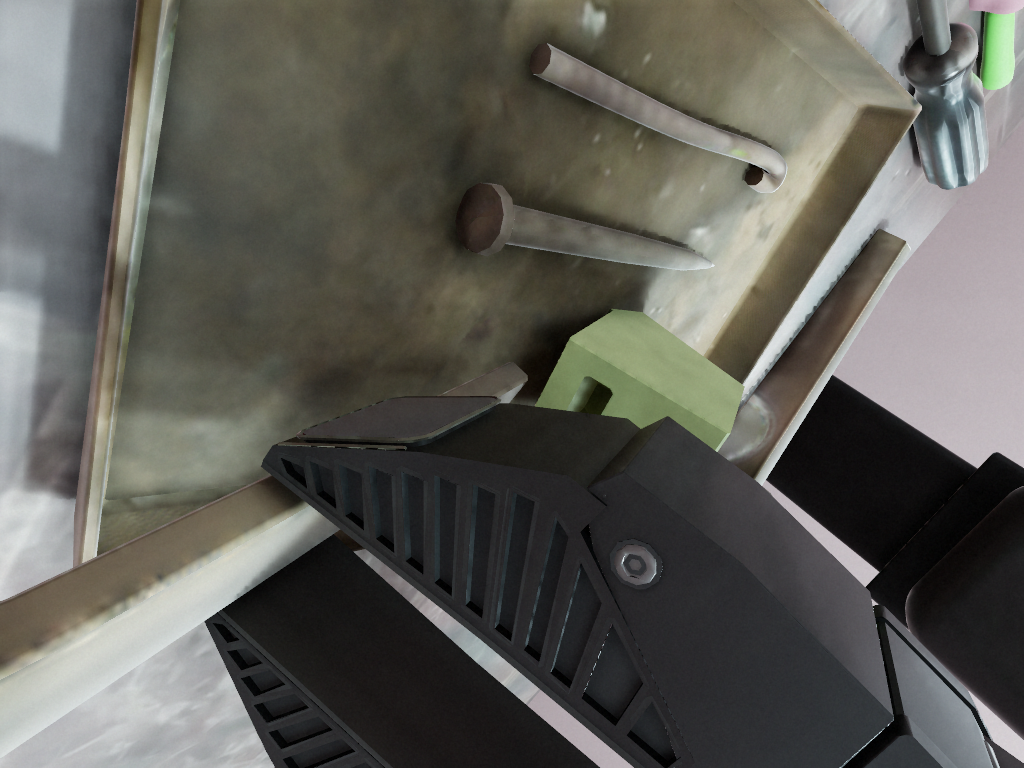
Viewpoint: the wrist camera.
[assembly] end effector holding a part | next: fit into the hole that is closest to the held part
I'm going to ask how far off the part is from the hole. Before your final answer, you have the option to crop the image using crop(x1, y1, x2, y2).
crop(410, 250, 690, 530)
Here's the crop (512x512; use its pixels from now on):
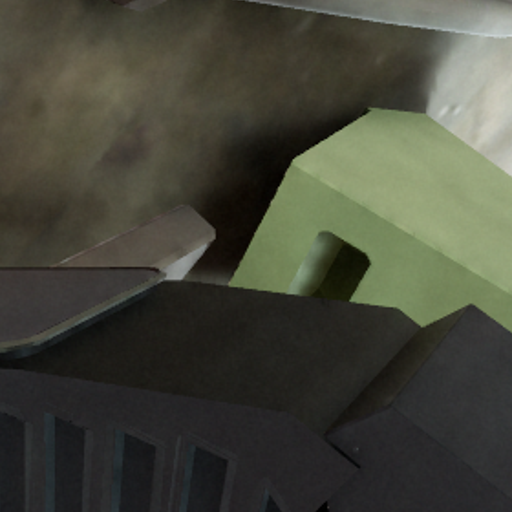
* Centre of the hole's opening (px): (310, 308)
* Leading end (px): (162, 267)
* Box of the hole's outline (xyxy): [252, 226, 373, 386]
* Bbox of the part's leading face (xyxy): [105, 199, 222, 333]
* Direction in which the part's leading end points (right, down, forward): [0.40, -0.23, 0.89]
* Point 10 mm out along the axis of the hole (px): (289, 330)
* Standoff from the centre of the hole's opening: 11 mm
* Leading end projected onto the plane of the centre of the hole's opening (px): (192, 247)
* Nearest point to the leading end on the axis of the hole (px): (286, 333)
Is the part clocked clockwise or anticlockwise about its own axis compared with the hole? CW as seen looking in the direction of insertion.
Clockwise
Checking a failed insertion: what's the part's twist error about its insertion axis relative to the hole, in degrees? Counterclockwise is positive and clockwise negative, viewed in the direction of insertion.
-12°
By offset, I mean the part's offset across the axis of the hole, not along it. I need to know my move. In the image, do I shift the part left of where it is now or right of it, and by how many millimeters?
Right of it, 20 mm
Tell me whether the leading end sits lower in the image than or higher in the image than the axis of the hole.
Higher
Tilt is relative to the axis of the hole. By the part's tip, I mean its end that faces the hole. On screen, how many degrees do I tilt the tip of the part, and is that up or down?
2°, up
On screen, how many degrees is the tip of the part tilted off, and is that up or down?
2°, down
